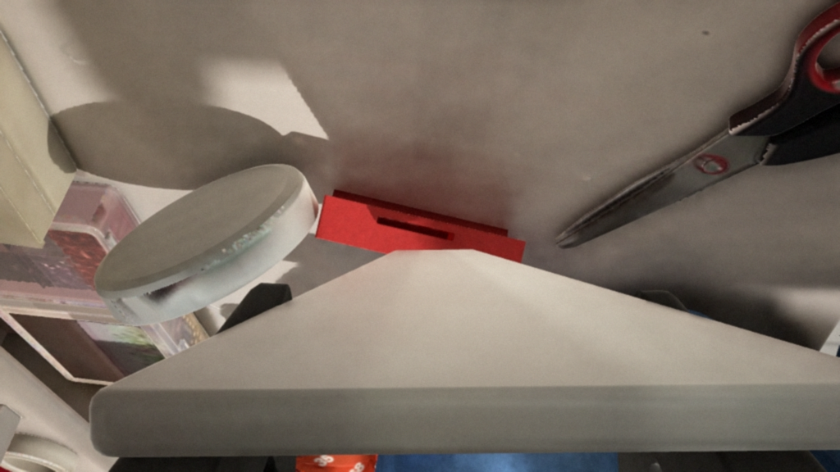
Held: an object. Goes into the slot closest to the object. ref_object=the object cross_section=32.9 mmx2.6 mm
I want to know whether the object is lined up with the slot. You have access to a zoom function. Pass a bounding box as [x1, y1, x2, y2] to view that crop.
[340, 160, 540, 360]
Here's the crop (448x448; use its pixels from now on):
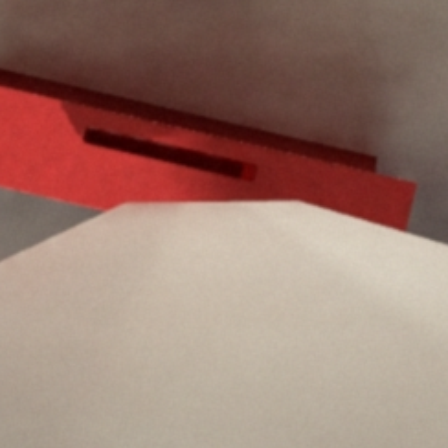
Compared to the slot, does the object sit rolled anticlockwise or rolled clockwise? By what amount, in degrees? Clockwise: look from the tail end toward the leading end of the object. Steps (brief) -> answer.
Across its leading end, its midline runs from (122, 209) to (301, 207)
Matched to the slot, that would run from (124, 188) to (299, 229)
So it's rolled about 14° anticlockwise
So: 14 deg anticlockwise
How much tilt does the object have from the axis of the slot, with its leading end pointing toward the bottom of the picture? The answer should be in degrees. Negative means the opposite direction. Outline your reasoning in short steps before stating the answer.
Leading end at (212, 208)
50 mm back along its center line: (215, 215)
If it were straight, that would be at (234, 217)
The difference has a component of 2.3 px toward the top of the picture
At about 6.38 px/mm, that's 2.3 / 6.38 = 0.4 mm
Its tail end leans asin(0.4 / 50) = 0° that way
So: 0
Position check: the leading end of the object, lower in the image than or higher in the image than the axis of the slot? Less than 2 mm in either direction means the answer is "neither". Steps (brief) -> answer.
Leading end at (212, 208), slot at (170, 153)
Gap along the axis ≈ 12.5 mm
Pushed straight in, it lands at (207, 207)
Its miss has a component of 53.5 px toward the bottom of the picture
Scale that way ≈ 5.27 px/mm
Offset = 53.5 / 5.27 = 10.2 mm
So: lower
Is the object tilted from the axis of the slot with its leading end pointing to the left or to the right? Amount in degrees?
3 deg right
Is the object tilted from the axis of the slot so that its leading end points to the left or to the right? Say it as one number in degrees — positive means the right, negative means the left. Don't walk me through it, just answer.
3
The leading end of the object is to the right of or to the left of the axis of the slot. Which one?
right
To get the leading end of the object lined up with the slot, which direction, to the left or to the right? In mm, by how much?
7.1 mm left
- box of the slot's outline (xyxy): [81, 124, 258, 182]
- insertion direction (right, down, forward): [-0.05, -0.01, 1.00]
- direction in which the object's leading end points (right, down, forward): [0.01, 0.00, 1.00]
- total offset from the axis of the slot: 12.4 mm
